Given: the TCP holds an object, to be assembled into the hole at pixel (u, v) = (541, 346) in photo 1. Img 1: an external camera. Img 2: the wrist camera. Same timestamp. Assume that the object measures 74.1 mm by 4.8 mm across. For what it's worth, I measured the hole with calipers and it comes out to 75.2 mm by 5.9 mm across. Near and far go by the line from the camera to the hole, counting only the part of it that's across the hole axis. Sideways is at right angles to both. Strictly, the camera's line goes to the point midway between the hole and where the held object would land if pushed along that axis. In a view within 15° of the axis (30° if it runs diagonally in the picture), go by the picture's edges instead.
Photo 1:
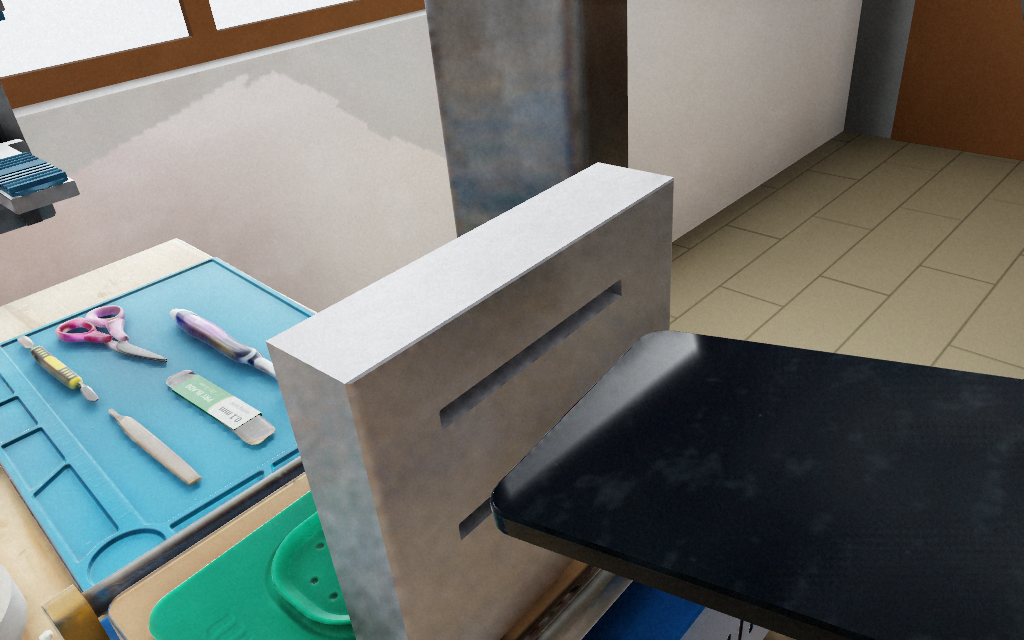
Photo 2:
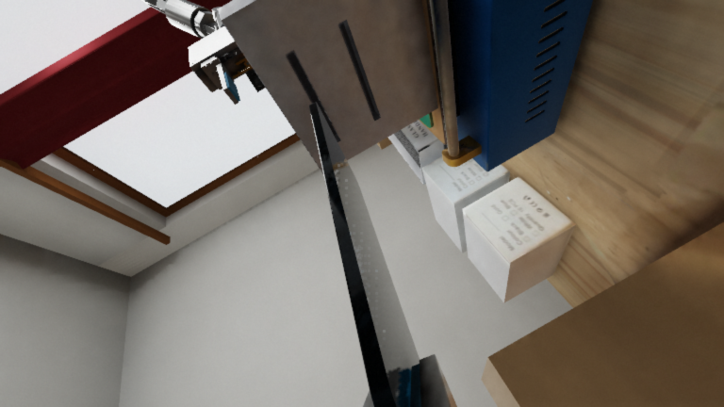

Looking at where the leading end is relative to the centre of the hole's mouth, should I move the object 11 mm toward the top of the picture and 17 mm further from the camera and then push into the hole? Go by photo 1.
Not yet. Tilt the object's tail end 10 deg toward the bottom of the picture, pivoting on its leading end. Then make that move, and slide it straight in.
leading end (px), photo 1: (576, 411)
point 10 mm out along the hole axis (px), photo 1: (572, 358)
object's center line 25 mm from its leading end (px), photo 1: (680, 434)
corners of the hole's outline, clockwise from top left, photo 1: (438, 411), (621, 278), (621, 296), (442, 430)
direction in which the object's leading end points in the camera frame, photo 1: [-0.80, -0.12, 0.59]
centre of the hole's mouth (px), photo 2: (317, 103)
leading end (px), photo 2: (335, 146)
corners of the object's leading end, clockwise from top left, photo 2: (309, 105), (316, 102), (356, 179), (351, 182)
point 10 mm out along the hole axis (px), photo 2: (321, 110)
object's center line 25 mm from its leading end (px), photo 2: (342, 167)
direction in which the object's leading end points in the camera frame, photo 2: [-0.22, -0.66, 0.72]
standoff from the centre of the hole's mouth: 27 mm
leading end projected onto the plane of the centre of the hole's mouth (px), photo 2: (324, 128)
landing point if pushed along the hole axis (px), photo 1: (489, 372)

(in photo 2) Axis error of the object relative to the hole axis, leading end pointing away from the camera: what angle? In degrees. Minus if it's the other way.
6

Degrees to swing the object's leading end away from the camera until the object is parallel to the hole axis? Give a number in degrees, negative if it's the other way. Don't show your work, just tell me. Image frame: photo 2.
-6
